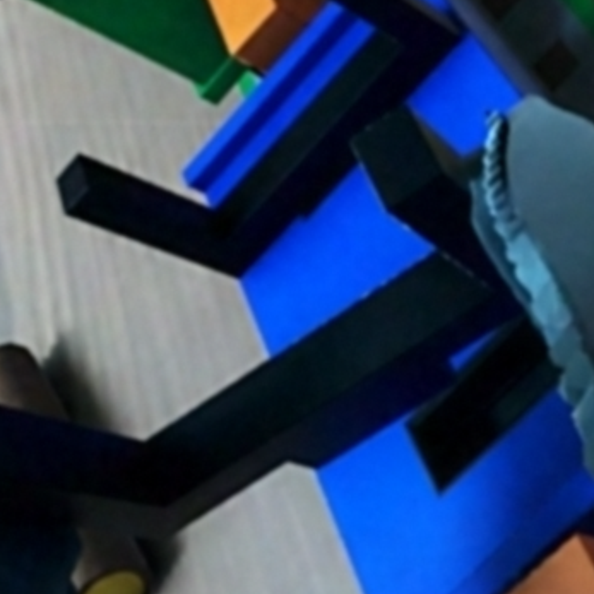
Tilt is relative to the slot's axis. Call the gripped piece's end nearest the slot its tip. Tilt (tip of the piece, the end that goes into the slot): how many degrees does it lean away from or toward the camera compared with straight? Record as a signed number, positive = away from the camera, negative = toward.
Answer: 16.3°
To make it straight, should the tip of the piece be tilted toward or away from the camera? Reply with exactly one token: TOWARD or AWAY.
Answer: TOWARD
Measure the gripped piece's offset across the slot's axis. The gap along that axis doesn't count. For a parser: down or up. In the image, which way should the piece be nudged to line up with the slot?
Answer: up
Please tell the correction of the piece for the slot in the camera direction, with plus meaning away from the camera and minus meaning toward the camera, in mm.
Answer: -0.7 mm
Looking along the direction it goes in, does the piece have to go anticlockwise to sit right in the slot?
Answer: Yes
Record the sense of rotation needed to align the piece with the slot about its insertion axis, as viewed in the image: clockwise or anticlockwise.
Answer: anticlockwise
